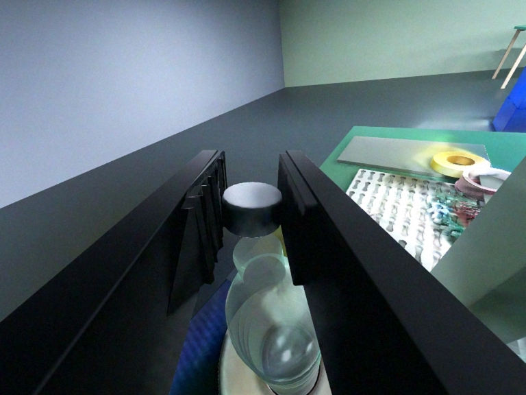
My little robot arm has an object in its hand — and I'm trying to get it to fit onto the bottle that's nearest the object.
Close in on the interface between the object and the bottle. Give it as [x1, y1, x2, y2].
[190, 180, 320, 310]
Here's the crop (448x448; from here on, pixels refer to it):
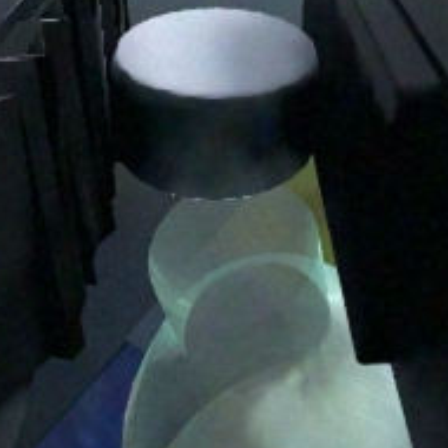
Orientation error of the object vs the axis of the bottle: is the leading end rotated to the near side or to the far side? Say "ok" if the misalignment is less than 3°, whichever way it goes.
Near side
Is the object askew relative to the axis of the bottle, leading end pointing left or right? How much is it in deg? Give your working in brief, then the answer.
Leading end at x=216, y=142
10 mm back along its center line: x=216, y=74
If it were straight, that would be at x=199, y=84
The difference has a component of 18.8 px right
At about 8.35 px/mm, that's 18.8 / 8.35 = 2.3 mm
Its upper end leans asin(2.3 / 10) = 13° that way, so its leading end points left
=> Left, 13°
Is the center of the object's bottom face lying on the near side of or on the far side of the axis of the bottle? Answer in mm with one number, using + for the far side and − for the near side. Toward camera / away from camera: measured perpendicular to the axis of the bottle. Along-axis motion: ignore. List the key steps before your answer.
Leading end at x=216, y=142, bottle at x=232, y=244
Gap along the axis ≈ 9.6 mm
Pushed straight on, it lands at x=229, y=190
Its miss has a component of 51.8 px to the far side
Scale that way ≈ 6.01 px/mm
Offset = 51.8 / 6.01 = 8.6 mm
=> 8.6
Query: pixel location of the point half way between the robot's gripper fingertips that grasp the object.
x=215, y=5
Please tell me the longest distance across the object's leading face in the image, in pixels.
196 px
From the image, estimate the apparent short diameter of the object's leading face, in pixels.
112 px
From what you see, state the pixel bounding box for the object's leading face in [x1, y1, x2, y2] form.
[117, 94, 312, 206]
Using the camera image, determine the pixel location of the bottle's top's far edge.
x=215, y=181
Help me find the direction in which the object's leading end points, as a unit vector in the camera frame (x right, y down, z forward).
[-0.02, 0.89, 0.45]
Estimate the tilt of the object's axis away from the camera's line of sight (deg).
56°
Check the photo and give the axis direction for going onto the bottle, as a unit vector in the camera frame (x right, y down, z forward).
[0.16, 0.78, 0.61]
